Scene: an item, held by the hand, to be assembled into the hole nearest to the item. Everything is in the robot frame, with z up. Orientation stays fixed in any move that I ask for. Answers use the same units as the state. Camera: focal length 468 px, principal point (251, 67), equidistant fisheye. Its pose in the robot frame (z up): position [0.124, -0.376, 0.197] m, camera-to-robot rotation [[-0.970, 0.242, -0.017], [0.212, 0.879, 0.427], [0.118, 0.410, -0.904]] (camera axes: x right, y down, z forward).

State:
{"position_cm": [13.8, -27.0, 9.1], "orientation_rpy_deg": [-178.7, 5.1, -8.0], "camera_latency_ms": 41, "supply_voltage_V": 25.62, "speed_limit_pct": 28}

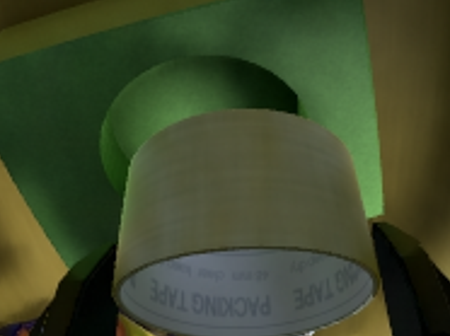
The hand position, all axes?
[13.8, -27.0, 9.1]
